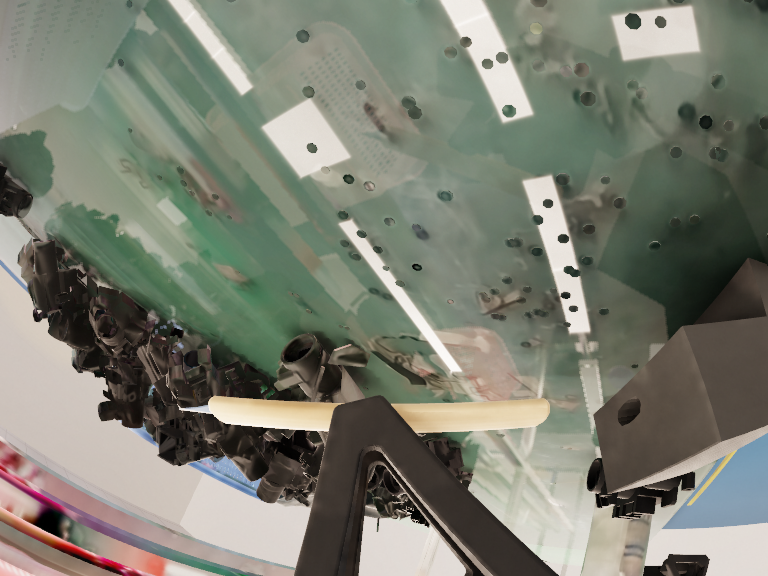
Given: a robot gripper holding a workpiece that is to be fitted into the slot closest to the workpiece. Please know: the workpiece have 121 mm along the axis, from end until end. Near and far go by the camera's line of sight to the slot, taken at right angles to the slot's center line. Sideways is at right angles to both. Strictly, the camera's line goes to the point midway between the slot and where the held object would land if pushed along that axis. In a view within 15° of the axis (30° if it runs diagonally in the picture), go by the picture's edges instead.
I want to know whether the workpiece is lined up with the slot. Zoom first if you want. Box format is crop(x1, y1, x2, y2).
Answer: crop(350, 200, 710, 560)
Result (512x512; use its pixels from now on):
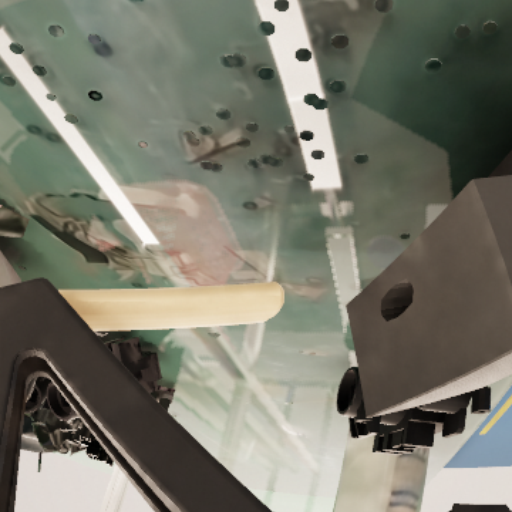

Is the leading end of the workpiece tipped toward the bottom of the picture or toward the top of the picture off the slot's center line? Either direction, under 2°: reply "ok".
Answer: ok

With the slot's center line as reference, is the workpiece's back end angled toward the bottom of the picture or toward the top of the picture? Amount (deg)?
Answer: up, 1°

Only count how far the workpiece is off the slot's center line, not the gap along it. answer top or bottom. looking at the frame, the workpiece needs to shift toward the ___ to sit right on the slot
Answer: bottom

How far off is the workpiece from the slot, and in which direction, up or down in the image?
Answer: 3.3 mm up

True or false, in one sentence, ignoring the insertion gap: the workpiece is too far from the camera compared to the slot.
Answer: True, it is too far from the camera.

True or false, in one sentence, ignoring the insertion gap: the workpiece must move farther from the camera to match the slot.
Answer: False, it must not move farther from the camera.

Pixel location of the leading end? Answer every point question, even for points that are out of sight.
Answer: (275, 302)

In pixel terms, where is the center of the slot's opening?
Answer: (396, 300)

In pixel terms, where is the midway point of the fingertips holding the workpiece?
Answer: (16, 298)

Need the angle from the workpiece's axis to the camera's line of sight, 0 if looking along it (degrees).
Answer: 71°

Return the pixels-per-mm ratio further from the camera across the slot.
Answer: 2.2

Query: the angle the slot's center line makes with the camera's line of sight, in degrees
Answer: 58°

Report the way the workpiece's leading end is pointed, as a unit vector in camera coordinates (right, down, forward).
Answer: [1.00, -0.02, -0.06]

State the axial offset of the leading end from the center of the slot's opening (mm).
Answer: 29.5 mm

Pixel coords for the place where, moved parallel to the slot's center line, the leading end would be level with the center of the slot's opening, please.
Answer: (389, 287)
